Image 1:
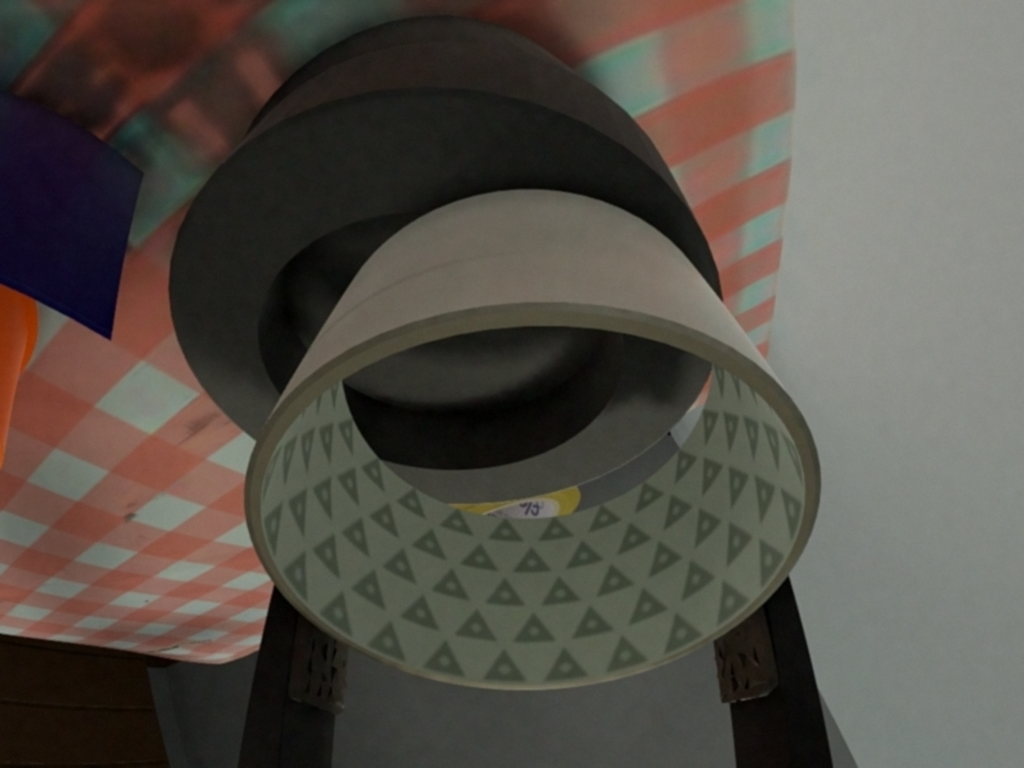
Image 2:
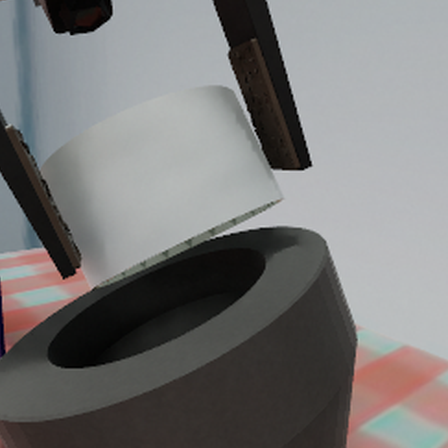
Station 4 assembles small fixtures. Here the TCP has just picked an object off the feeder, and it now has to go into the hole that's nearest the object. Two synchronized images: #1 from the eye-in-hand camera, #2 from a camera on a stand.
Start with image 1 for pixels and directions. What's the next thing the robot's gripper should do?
Tilt the object's rear end 15° further from the camera, pivoting on its leading end. Move the object 19.3 mm to the left and 9.2 mm further from the camera. Then guide it straight in.
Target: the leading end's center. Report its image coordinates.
(528, 391)
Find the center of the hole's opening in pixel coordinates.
(437, 373)
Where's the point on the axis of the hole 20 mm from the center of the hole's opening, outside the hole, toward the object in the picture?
(430, 446)
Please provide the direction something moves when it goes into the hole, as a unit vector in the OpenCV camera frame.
[-0.01, -0.76, 0.65]
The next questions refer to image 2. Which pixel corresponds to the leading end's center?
(190, 243)
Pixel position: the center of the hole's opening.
(158, 299)
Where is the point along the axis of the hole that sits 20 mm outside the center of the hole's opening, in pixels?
(136, 250)
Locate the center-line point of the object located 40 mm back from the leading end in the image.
(146, 150)
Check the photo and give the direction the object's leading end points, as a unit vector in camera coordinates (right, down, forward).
[0.43, 0.90, -0.01]
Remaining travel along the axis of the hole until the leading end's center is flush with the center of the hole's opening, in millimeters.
12.0 mm
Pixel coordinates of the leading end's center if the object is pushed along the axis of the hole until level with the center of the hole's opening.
(202, 271)
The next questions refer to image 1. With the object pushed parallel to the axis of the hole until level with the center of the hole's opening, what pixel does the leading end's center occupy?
(526, 347)
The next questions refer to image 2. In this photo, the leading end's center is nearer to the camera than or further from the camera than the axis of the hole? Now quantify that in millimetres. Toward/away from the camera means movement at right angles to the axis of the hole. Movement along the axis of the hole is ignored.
Further, 9.6 mm
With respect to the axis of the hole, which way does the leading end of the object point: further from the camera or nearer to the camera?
Nearer
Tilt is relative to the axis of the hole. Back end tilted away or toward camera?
away
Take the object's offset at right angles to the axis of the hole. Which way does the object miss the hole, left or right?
right
